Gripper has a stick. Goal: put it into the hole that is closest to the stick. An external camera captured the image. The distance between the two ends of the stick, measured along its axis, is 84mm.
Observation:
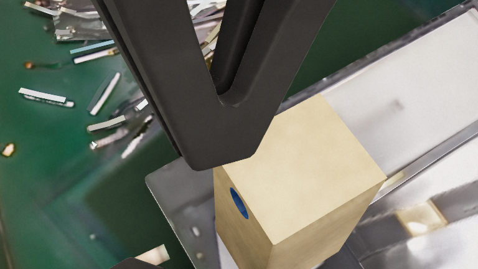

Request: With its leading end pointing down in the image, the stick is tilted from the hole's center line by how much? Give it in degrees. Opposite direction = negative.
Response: +4
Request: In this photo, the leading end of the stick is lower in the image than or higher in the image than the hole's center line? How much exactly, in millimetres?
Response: lower, 2.0 mm
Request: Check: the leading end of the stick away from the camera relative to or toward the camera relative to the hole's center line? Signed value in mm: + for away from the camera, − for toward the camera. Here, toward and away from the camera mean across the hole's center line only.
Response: +1.6
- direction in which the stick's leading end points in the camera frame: [0.90, -0.39, 0.18]
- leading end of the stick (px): (166, 251)
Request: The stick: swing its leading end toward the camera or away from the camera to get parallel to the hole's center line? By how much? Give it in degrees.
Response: away, 4°
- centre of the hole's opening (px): (239, 203)
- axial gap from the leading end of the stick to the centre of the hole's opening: 25.9 mm
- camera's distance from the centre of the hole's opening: 16.7 cm
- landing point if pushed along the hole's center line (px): (241, 209)
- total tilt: 6°
